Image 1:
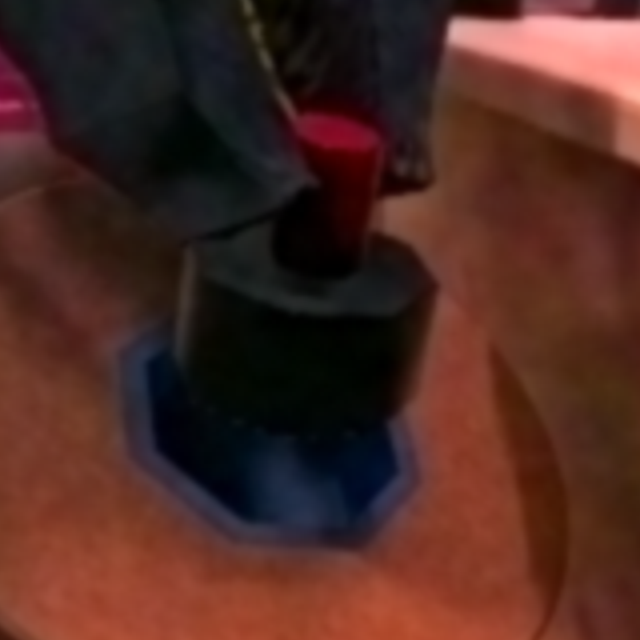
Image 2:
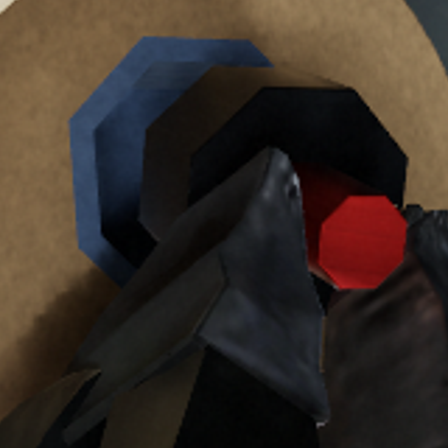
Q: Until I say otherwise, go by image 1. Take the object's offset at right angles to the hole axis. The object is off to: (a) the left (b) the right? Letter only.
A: a

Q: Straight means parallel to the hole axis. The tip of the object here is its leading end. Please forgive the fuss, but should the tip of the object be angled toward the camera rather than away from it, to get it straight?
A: No

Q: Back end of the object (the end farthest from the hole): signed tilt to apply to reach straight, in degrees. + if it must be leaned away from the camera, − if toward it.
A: -11.6°

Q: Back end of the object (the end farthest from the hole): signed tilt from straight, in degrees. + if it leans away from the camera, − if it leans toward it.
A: 11.6°

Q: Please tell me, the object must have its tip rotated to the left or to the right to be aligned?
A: To the left.

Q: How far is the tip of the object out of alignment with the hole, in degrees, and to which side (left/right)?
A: 20.4 degrees, right
